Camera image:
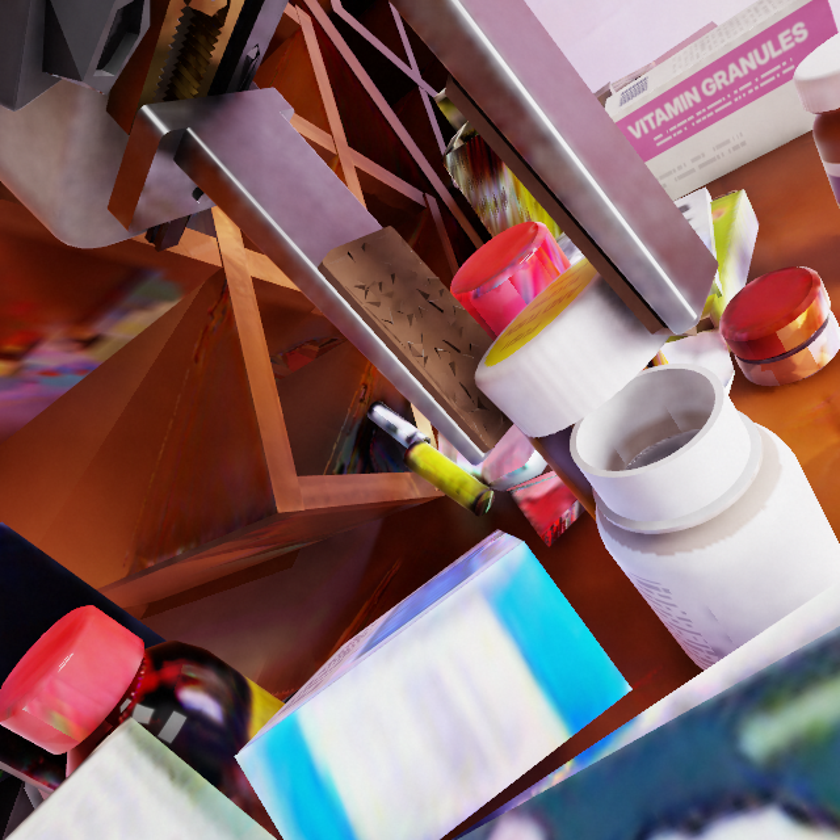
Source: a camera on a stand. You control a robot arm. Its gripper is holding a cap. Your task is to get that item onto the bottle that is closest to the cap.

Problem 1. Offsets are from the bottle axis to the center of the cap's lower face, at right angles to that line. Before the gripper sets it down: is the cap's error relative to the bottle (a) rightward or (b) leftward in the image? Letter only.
b

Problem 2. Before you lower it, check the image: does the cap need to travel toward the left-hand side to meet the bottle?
No
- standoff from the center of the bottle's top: 14.7 mm

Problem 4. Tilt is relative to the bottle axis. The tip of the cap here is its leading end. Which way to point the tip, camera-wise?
Away from the camera.
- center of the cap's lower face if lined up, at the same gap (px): (606, 362)

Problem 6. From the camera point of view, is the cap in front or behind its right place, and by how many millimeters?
Behind, 1.0 mm

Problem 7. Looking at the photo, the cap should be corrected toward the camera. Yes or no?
Yes
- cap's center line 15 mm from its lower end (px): (543, 308)
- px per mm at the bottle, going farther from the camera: 3.0
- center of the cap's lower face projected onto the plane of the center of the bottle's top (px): (632, 419)
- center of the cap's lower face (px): (597, 364)
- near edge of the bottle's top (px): (670, 462)
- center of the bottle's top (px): (641, 417)
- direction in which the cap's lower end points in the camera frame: [0.71, 0.68, 0.16]

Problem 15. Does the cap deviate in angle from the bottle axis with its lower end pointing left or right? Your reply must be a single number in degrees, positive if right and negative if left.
10.3

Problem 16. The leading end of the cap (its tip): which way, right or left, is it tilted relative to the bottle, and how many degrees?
Right, 10.3°
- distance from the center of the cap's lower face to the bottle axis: 1.9 mm
